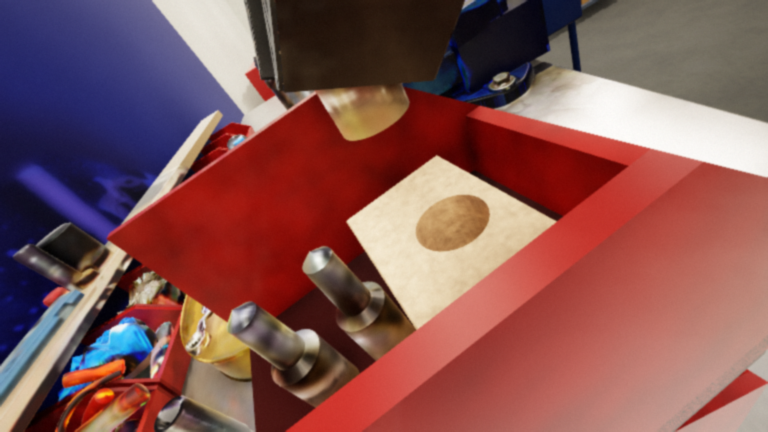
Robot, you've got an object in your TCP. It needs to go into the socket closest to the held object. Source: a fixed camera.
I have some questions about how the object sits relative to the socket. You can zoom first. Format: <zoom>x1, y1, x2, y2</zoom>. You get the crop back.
<zoom>360, 30, 610, 280</zoom>
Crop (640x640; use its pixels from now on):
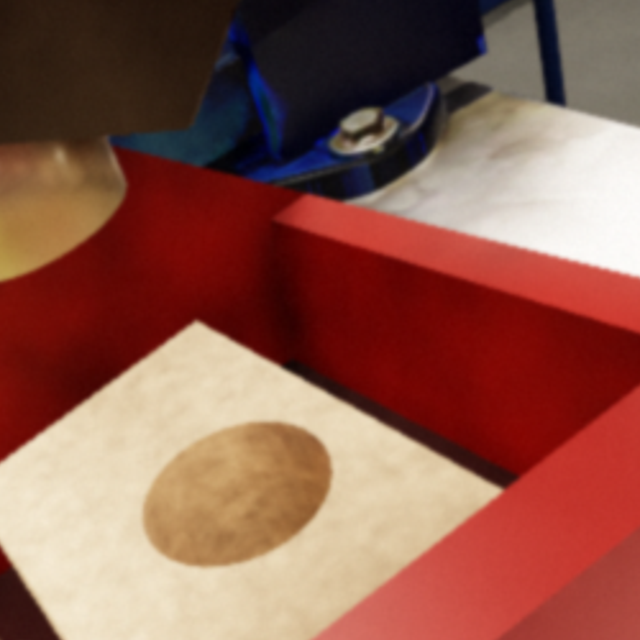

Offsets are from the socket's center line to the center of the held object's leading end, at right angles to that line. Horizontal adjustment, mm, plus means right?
4.1 mm

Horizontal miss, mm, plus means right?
-4.1 mm

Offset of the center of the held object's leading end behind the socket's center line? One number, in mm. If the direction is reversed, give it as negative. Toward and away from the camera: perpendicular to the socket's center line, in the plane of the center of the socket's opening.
+4.7

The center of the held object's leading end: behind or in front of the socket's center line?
Behind

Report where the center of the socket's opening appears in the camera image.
[232, 489]

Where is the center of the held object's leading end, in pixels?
[39, 224]

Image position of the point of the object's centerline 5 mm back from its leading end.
[8, 167]

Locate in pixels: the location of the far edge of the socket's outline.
[203, 437]

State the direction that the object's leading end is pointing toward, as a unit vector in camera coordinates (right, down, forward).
[0.44, 0.68, 0.59]

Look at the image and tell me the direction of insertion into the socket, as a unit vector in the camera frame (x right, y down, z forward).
[0.45, 0.68, 0.57]

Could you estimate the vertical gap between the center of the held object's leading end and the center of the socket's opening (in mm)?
29.7

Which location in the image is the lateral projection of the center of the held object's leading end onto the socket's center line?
[96, 217]

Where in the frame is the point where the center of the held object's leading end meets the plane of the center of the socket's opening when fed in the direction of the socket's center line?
[179, 480]

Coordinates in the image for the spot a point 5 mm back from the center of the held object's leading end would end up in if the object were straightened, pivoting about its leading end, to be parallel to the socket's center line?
[8, 167]
